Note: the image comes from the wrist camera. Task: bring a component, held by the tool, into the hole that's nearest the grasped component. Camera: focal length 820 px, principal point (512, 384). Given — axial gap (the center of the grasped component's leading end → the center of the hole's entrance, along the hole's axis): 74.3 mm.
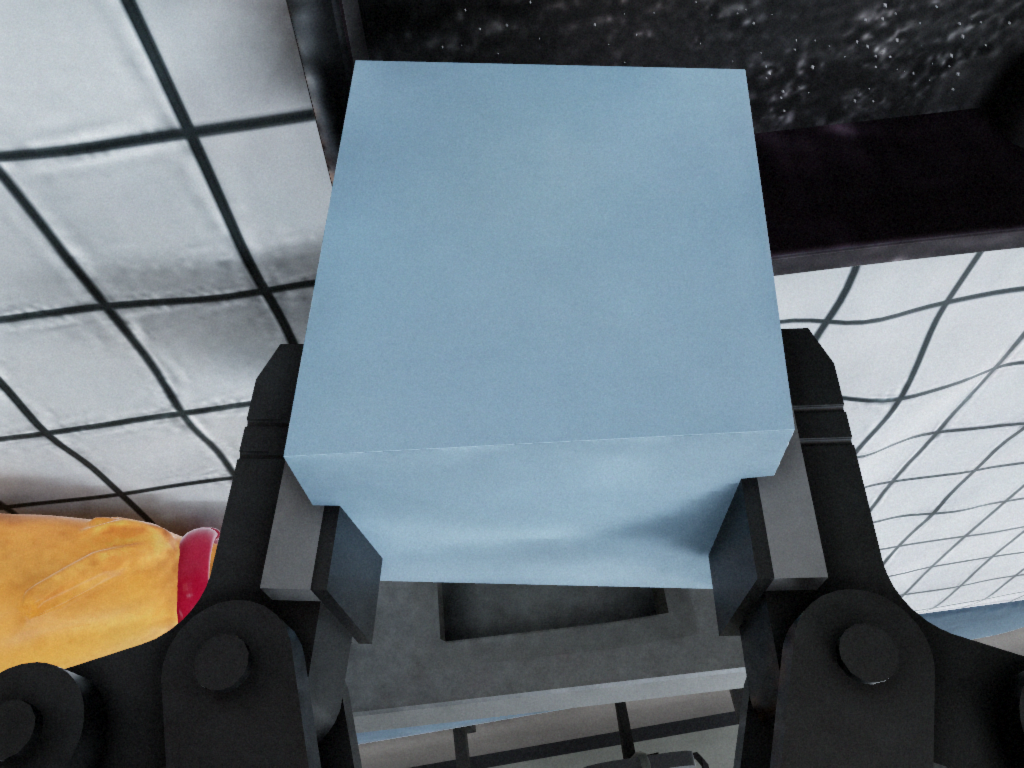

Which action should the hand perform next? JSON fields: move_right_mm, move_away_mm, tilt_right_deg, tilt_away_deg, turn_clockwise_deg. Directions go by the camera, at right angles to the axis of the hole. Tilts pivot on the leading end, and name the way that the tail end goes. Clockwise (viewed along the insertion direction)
{"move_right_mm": 0.2, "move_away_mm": 14.5, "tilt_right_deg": 0, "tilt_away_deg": 4, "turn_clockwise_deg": -8}
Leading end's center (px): (542, 420)
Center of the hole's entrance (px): (541, 520)
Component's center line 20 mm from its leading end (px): (542, 355)
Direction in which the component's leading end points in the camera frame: [0.03, 0.47, 0.88]
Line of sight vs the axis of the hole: 23°
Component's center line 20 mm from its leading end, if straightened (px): (543, 347)
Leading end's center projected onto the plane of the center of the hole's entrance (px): (538, 578)
